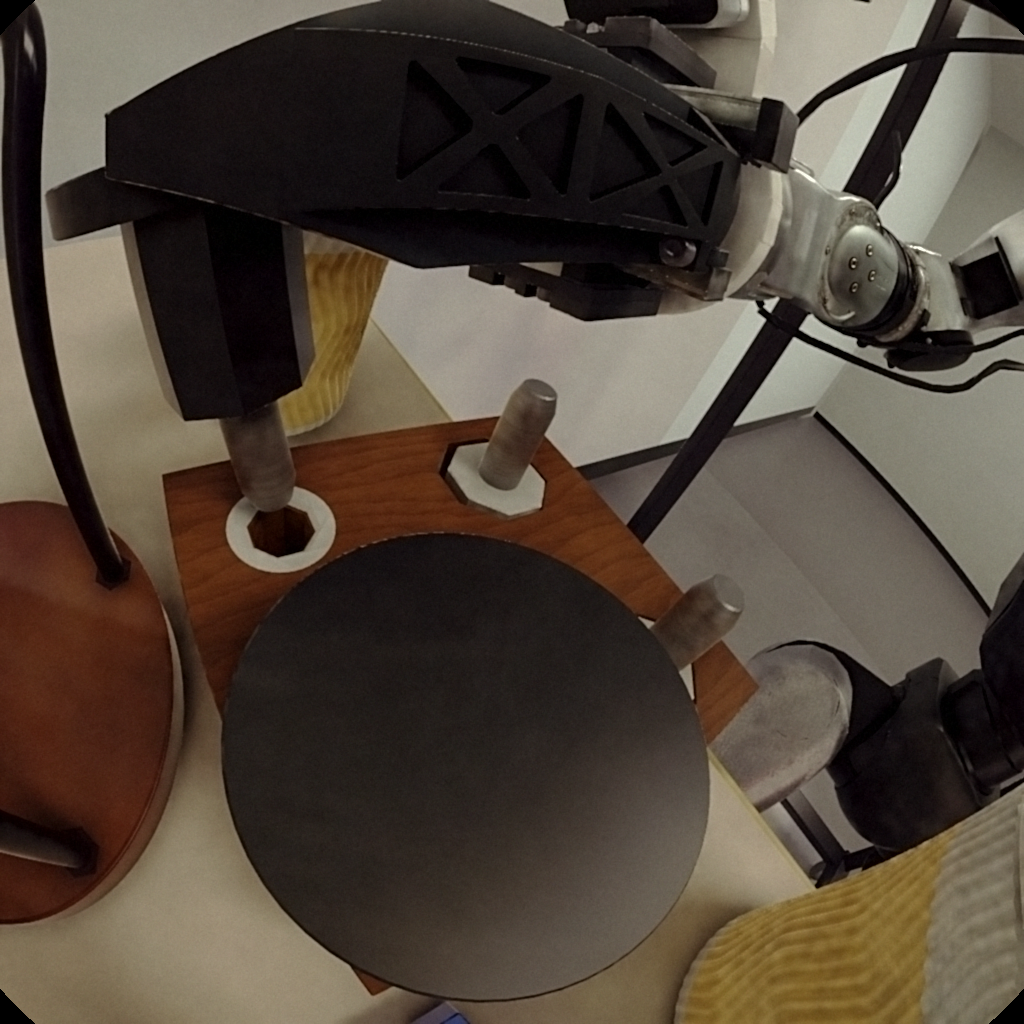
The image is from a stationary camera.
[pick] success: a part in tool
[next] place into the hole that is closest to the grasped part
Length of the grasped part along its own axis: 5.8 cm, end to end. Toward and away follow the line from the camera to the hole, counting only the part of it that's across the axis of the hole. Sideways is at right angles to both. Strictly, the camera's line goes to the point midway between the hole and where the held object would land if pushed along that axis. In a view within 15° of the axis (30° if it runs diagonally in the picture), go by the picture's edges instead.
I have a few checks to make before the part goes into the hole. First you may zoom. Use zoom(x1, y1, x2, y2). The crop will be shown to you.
zoom(110, 290, 490, 670)
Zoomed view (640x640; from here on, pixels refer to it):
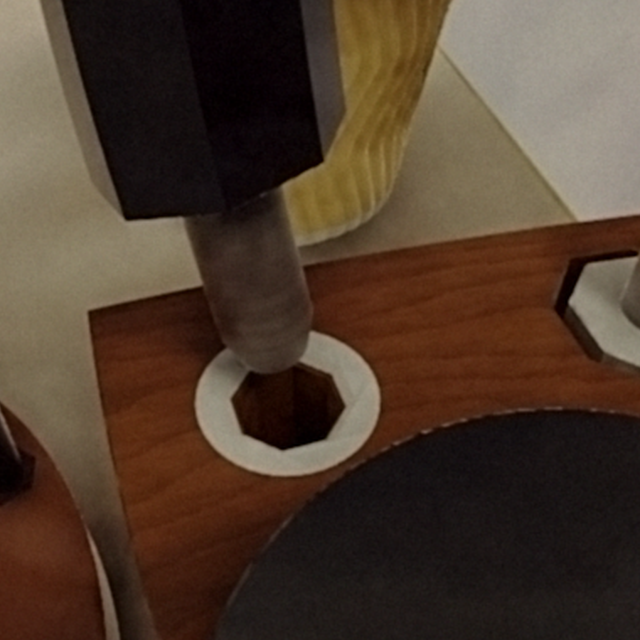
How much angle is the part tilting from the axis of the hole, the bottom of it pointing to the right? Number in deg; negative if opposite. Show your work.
Bottom at (275, 350)
30 mm back along its center line: (204, 86)
If it were straight, that would be at (282, 93)
The difference has a component of 80.4 px to the left
At about 11.7 px/mm, that's 80.4 / 11.7 = 6.9 mm
Its tail end leans asin(6.9 / 30) = 13° that way, so its bottom points to the right
Answer: +13
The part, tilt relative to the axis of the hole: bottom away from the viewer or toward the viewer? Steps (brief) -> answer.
If it were straight, the part would be seen about 44° from end-on
It's seen about 50° from end-on
Its tail end leans 50 - 44 = 6° away from the viewer, so its bottom points toward the viewer
Answer: Toward
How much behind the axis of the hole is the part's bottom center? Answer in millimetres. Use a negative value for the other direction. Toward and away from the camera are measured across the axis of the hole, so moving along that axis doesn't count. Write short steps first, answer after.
Bottom at (275, 350), hole at (287, 396)
Gap along the axis ≈ 3.9 mm
Pushed straight in, it lands at (276, 375)
Its miss has a component of 22.0 px away from the viewer
Scale that way ≈ 7.11 px/mm
Offset = 22.0 / 7.11 = 3.1 mm
Answer: +3.1
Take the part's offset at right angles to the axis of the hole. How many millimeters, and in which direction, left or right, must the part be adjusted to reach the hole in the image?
1.2 mm, right
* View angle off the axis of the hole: 40°
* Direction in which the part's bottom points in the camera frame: [-0.09, 0.71, 0.70]
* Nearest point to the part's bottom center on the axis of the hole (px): (287, 372)
